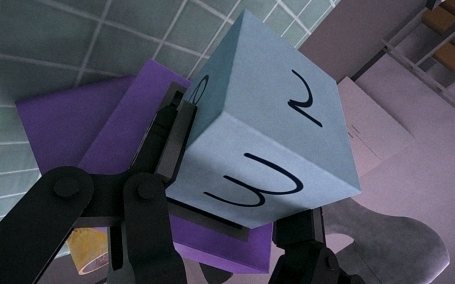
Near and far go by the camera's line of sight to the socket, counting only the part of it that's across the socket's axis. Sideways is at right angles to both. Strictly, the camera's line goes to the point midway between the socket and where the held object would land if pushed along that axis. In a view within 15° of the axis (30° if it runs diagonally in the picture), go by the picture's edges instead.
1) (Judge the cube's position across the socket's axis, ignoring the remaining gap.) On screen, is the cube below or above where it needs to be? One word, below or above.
below

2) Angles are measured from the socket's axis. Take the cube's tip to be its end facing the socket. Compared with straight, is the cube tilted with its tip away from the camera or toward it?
It's tilted with its tip toward the camera.
